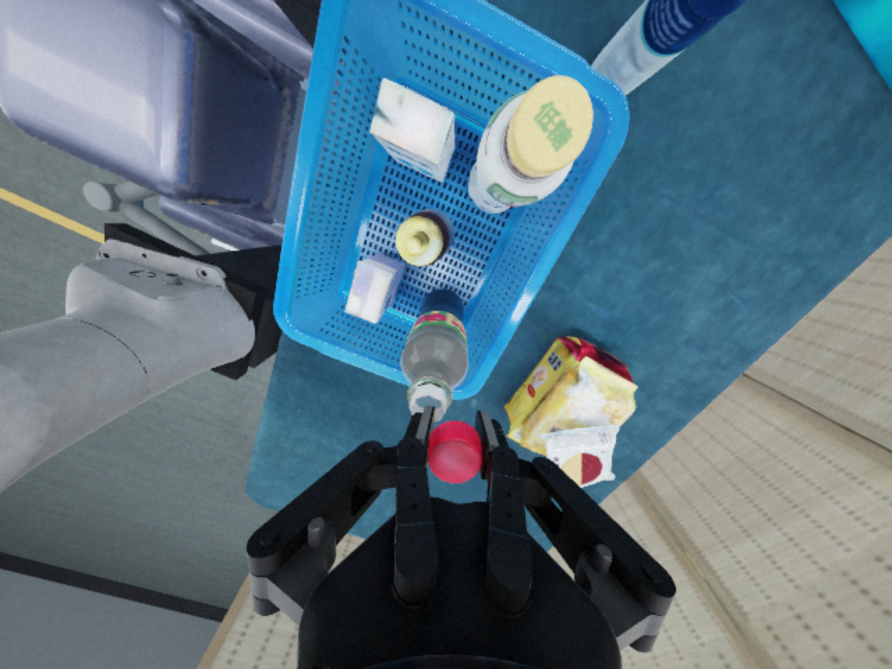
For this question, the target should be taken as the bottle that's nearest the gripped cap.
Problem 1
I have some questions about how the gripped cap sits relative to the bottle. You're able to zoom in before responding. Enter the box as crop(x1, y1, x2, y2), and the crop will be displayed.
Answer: crop(370, 390, 510, 530)
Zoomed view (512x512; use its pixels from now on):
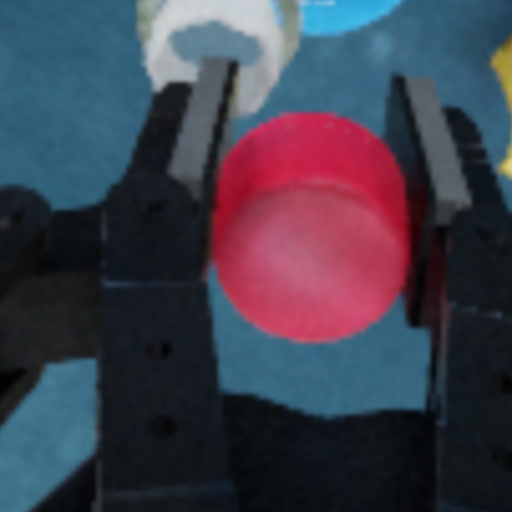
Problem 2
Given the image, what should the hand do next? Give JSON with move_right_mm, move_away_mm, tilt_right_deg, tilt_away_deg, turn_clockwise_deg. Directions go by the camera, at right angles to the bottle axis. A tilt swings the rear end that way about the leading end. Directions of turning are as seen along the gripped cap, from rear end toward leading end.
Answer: {"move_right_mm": -18.7, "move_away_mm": -3.3, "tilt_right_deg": 0, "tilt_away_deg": 9, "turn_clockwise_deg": 0}
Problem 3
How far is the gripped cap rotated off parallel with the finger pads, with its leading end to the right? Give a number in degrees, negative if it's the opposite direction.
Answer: 0
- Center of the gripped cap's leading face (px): (310, 195)
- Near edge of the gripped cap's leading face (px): (318, 111)
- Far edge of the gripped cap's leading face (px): (303, 276)
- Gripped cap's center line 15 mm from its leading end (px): (311, 261)
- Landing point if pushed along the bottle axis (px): (310, 91)
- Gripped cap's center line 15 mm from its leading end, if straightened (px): (310, 274)
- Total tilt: 9°
